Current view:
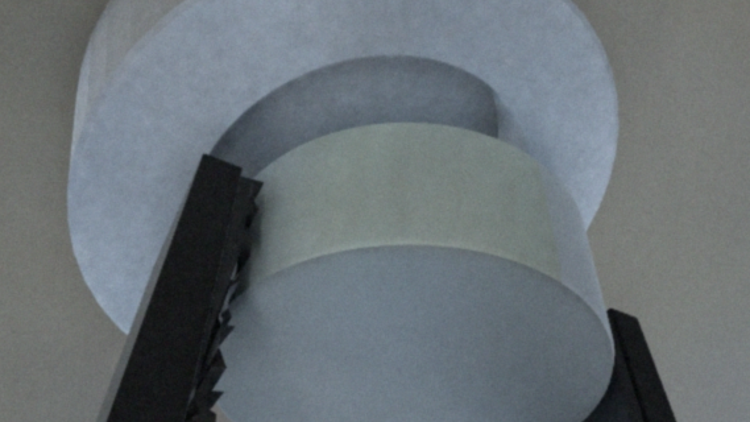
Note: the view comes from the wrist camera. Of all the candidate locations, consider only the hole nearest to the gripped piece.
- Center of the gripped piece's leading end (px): (403, 264)
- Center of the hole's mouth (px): (367, 214)
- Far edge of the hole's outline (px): (412, 316)
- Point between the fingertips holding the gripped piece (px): (405, 296)
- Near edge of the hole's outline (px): (305, 73)
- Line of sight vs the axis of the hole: 41.9°
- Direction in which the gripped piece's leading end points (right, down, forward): [0.01, -0.69, 0.73]
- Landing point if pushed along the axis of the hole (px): (385, 223)
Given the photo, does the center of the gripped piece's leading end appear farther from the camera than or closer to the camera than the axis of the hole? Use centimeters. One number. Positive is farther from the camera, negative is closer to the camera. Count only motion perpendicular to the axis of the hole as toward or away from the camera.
0.41
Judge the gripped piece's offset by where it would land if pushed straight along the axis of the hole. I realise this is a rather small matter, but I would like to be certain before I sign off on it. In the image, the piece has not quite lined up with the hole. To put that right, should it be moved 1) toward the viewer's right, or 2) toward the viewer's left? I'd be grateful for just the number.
2
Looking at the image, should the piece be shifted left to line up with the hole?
Yes
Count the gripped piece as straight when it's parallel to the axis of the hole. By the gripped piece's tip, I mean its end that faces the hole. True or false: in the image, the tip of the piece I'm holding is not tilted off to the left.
True
